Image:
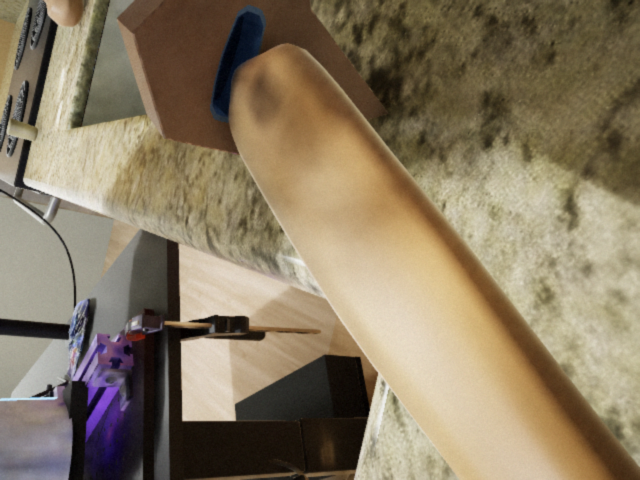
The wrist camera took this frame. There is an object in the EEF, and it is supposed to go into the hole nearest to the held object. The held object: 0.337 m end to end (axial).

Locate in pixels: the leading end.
[245, 80]

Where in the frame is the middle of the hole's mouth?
[237, 66]

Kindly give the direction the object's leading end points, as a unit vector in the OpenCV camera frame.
[-0.33, -0.55, 0.77]

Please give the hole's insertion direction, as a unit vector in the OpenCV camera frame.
[-0.44, -0.46, 0.77]

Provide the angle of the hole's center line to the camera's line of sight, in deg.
22°

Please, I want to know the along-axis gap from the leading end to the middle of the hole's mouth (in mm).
1.3 mm

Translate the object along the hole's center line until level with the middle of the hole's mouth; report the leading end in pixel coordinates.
[244, 79]

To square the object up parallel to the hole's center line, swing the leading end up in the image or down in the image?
Down

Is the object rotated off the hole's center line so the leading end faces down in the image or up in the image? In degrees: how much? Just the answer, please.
Up, 4°

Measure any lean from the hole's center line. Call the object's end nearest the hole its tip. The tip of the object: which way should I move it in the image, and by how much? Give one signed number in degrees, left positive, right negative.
7°

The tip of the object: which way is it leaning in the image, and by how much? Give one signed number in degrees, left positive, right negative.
-7°

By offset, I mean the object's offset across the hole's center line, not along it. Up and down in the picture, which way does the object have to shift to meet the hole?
Up

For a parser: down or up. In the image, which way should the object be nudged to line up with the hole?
up
